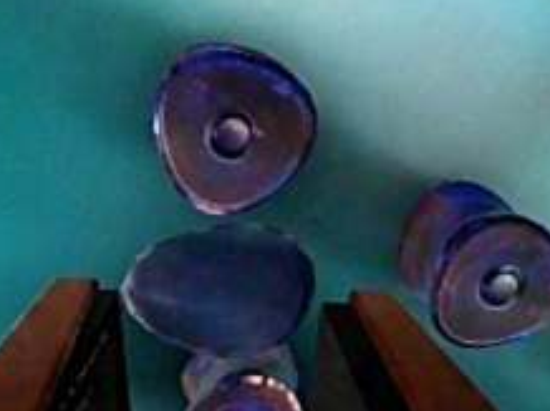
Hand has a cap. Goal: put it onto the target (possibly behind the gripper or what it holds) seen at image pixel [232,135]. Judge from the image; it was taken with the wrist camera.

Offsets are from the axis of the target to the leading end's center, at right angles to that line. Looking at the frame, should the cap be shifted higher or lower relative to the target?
Higher
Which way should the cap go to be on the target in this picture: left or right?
right
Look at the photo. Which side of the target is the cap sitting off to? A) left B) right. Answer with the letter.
A
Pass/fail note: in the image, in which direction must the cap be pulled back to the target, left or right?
Right
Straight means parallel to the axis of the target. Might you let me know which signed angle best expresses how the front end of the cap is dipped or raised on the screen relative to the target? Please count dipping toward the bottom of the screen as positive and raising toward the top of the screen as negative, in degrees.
-21.7°
